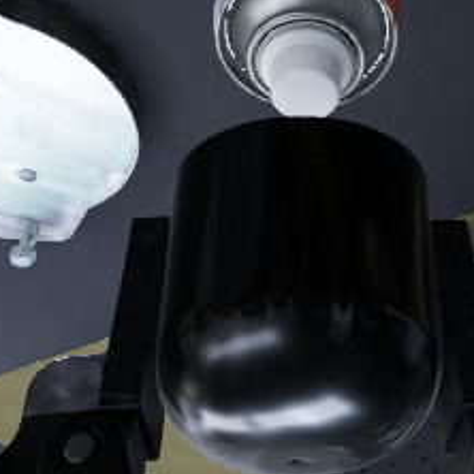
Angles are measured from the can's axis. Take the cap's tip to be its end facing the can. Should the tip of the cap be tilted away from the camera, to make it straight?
Yes
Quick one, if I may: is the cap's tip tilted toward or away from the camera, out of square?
Toward
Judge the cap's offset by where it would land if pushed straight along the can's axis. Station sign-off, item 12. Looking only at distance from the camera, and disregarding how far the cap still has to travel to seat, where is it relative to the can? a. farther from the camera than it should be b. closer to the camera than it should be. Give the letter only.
b
